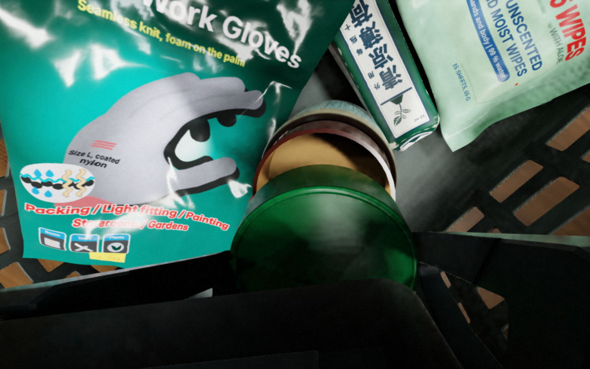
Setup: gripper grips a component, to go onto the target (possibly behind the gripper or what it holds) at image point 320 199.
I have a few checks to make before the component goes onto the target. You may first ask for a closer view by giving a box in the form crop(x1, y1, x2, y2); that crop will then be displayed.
crop(170, 69, 470, 369)
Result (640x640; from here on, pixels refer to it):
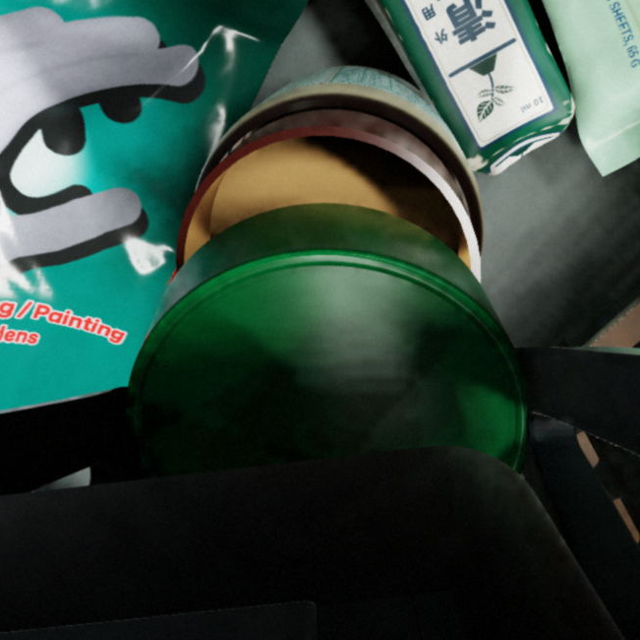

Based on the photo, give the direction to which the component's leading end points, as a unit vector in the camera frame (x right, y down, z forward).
[0.07, -0.38, 0.92]

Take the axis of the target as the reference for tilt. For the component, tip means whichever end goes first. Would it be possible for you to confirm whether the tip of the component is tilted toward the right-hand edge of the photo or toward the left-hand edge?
It is tilted toward the left-hand edge.

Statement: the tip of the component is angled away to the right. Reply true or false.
false

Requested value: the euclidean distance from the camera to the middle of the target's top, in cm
11.8 cm

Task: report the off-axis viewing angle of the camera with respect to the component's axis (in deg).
33°

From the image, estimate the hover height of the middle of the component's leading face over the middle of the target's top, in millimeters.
6.0 mm

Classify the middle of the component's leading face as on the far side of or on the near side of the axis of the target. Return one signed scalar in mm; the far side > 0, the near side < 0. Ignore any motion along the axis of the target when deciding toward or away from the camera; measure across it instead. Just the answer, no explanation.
+15.8

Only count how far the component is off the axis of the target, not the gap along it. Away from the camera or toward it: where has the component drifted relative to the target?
Away from it

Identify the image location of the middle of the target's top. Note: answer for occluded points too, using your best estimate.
(321, 278)

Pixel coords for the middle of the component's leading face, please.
(321, 366)

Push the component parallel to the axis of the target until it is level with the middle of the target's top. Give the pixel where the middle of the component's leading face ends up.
(324, 350)

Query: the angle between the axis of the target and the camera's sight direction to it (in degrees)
25°

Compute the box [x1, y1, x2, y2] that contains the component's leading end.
[152, 202, 498, 499]

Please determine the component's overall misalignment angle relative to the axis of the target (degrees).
7°

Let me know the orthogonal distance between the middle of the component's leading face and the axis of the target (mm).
16.2 mm
